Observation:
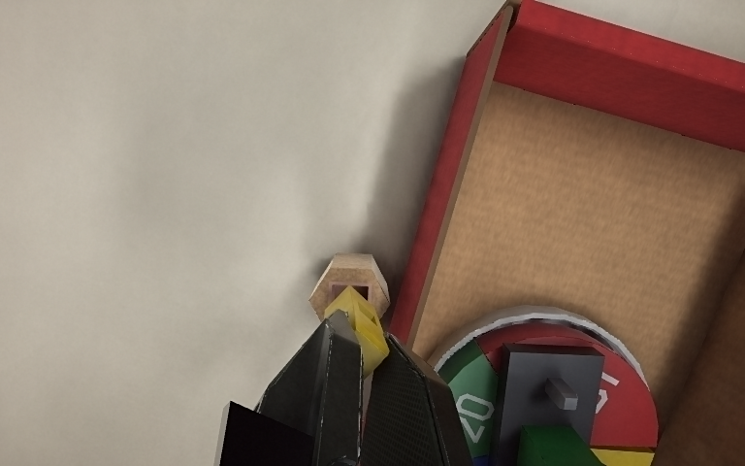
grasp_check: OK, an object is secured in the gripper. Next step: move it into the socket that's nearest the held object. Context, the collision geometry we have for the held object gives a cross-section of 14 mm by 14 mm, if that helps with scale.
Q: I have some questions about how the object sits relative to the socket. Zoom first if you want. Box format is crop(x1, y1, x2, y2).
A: crop(300, 260, 400, 360)
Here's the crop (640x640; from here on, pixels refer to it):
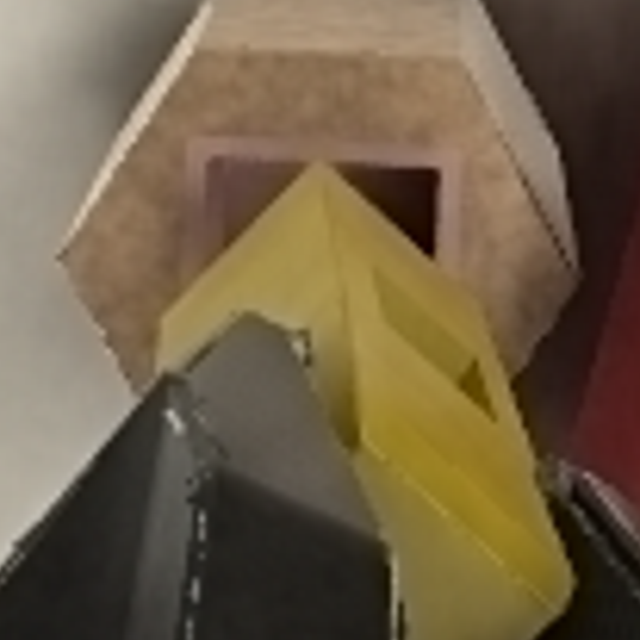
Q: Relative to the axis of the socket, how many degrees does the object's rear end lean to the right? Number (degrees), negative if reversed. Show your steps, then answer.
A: Leading end at [320, 313]
10 mm back along its center line: [329, 375]
If it were straight, that would be at [310, 381]
The difference has a component of 18.1 px to the right
At about 17.75 px/mm, that's 18.1 / 17.75 = 1.0 mm
Its rear end leans asin(1.0 / 10) = 6° that way, so its leading end points to the left
Answer: +6
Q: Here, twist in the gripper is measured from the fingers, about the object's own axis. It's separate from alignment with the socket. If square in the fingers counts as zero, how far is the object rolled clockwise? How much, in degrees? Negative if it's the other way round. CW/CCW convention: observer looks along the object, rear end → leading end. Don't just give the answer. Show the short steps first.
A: Across its leading end, its midline runs from [240, 395] to [400, 231]
Square in the fingers, that would run from [265, 411] to [376, 214]
So it's rolled about 15° clockwise
Answer: +15
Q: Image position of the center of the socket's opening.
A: [319, 273]
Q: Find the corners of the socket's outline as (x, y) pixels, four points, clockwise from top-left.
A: [206, 156], [441, 167], [429, 389], [199, 378]
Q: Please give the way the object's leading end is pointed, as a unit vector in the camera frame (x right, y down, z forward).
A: [-0.12, -0.12, 0.99]
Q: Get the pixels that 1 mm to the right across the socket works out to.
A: 15.7
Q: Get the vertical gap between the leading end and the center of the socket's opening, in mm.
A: 6.0
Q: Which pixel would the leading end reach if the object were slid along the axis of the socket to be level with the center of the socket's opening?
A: [326, 276]
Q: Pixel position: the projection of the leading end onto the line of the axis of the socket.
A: [313, 309]
